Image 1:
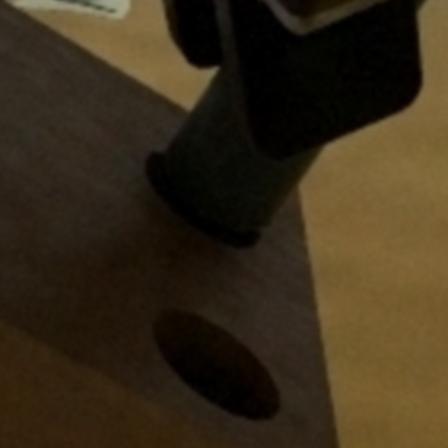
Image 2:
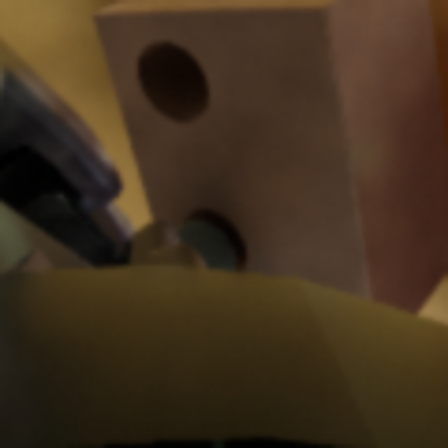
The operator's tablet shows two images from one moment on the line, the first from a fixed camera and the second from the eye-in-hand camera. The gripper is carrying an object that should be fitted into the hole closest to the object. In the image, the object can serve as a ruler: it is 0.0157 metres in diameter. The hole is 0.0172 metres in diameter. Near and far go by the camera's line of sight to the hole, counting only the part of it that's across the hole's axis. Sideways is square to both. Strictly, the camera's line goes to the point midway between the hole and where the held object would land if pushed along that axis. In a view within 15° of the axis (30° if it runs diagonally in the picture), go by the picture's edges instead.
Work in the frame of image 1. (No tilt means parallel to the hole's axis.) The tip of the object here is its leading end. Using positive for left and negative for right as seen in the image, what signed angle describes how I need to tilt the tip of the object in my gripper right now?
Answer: 3.7°
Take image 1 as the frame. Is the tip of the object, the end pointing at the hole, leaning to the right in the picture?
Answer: Yes
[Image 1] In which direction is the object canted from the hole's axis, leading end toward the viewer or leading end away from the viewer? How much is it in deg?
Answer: 3.6° away
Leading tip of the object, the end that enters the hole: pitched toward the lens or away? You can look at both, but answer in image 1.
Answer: Away
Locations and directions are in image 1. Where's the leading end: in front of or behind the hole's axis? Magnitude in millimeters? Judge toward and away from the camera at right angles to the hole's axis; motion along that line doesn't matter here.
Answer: 1.5 mm behind
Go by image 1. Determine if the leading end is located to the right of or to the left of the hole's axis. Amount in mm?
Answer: 0.7 mm right
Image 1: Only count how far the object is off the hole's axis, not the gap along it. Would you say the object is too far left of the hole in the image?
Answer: No
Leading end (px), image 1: (214, 194)
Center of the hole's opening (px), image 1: (202, 199)
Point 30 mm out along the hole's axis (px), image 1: (347, 14)
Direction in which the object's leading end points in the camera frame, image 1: [-0.52, 0.69, 0.51]
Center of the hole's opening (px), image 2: (213, 243)
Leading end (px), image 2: (208, 249)
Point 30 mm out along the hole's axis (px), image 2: (124, 323)
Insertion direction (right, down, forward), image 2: [0.62, -0.56, 0.56]
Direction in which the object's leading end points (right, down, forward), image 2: [0.56, -0.54, 0.63]
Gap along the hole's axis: 0.9 mm
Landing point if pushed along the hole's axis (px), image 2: (210, 247)
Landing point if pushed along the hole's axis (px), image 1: (210, 199)
